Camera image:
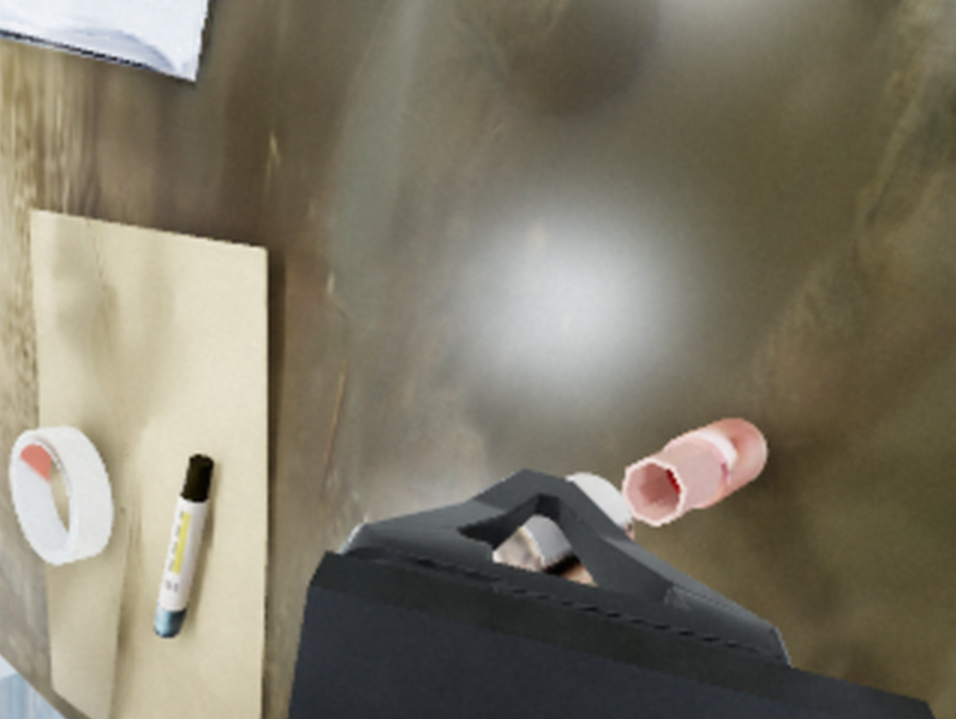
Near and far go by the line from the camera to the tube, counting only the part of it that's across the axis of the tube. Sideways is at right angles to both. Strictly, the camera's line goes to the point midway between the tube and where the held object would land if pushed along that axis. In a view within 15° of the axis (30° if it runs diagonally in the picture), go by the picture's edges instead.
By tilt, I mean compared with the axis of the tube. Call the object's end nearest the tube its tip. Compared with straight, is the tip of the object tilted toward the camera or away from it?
The tip is tilted 9° toward the camera.

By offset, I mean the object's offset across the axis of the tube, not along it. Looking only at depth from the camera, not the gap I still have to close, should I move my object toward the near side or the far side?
Toward the near side.
